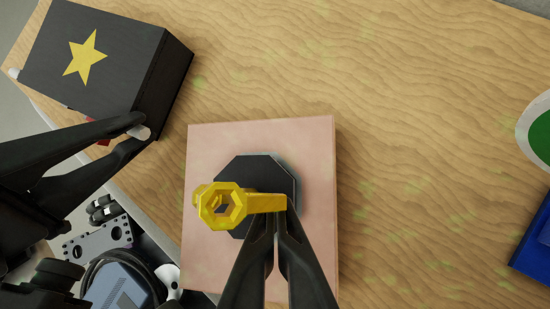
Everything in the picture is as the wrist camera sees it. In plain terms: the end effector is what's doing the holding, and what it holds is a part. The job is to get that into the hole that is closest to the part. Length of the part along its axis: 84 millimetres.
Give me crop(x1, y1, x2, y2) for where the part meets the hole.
crop(100, 30, 370, 300)
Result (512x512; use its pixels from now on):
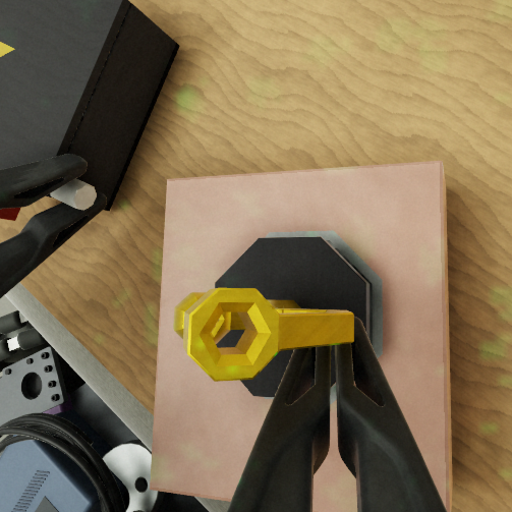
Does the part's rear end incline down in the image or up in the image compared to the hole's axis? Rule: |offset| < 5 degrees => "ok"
ok
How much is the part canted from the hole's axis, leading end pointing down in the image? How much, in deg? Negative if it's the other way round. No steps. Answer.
0
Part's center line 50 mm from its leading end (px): (230, 321)
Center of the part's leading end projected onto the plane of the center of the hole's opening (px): (300, 314)
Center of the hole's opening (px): (299, 314)
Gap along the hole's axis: 3.5 mm
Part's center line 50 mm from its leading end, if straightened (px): (212, 324)
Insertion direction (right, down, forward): [0.27, 0.12, 0.95]
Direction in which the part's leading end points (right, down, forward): [0.19, 0.14, 0.97]
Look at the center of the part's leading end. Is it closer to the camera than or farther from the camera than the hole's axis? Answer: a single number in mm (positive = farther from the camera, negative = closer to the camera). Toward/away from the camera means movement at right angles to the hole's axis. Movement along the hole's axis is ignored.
-0.3
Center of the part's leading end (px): (296, 314)
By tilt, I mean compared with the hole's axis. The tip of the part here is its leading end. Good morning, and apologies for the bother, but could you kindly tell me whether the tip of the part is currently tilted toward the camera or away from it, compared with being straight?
Away
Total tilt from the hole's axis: 5 degrees
